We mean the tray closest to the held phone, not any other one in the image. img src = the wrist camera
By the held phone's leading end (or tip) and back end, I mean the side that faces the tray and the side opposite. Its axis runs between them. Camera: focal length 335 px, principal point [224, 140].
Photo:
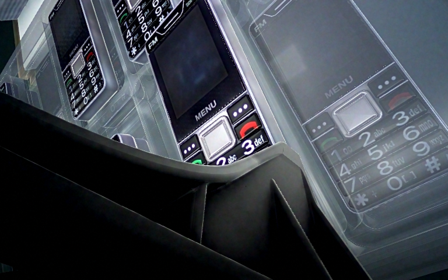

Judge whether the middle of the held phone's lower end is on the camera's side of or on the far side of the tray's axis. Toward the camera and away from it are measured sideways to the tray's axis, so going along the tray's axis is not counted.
Camera's side
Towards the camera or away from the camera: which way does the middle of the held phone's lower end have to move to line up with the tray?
Away
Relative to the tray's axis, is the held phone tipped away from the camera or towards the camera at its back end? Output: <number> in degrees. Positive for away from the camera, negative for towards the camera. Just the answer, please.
1.6
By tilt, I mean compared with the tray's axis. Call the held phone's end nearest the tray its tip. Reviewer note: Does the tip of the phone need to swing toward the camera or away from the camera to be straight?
The tip needs to swing 1.6° away from the camera.
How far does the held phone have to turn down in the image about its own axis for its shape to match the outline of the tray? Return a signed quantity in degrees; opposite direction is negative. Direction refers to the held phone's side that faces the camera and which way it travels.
-1.1
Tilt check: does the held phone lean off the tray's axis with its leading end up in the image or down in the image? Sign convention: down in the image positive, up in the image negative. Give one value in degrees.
0.3
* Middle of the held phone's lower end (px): [222, 107]
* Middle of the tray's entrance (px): [211, 148]
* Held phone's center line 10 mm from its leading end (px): [209, 105]
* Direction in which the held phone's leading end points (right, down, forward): [0.65, 0.05, 0.76]
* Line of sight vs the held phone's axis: 41.4°
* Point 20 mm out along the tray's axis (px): [183, 147]
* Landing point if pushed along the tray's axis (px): [224, 108]
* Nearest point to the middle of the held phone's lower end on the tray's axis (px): [208, 148]
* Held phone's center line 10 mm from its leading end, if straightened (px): [209, 105]
